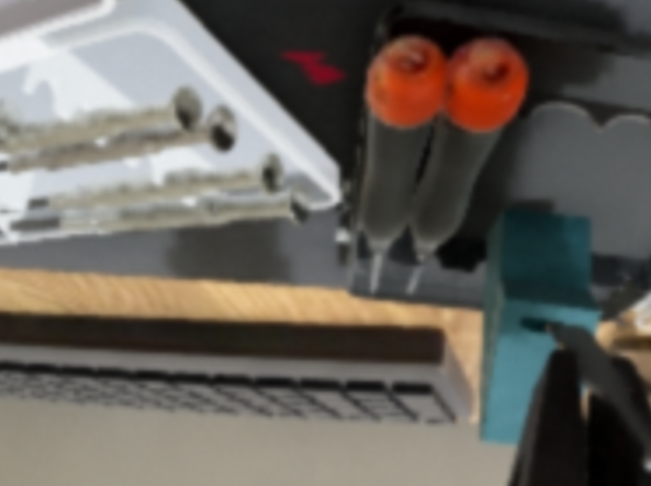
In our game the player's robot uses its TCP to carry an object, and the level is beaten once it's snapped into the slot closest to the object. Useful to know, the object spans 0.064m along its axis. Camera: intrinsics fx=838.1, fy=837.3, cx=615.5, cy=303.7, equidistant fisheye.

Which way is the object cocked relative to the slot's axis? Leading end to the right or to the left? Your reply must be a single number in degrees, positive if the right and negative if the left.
-4

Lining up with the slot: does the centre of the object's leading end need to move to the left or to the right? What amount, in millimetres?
Left, 4.3 mm

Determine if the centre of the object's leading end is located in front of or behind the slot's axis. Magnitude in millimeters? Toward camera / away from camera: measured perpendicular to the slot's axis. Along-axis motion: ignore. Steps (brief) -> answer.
Leading end at (566, 327), slot at (540, 326)
Gap along the axis ≈ 14.9 mm
Pushed straight in, it lands at (556, 302)
Its miss has a component of 17.8 px toward the viewer
Scale that way ≈ 5.0 px/mm
Offset = 17.8 / 5.0 = 3.6 mm
Answer: In front, 3.6 mm

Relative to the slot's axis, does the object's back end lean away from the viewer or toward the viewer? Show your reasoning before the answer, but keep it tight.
Leading end at (566, 327)
50 mm back along its center line: (632, 421)
If it were straight, that would be at (618, 463)
The difference has a component of 33.9 px toward the viewer
At about 7.53 px/mm, that's 33.9 / 7.53 = 4.5 mm
Its back end leans asin(4.5 / 50) = 5° that way, so its leading end points away from the viewer
Answer: Toward
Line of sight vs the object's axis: 15°
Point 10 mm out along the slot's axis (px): (546, 344)
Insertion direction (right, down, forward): [-0.18, -0.29, 0.94]
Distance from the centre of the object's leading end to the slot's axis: 5.6 mm
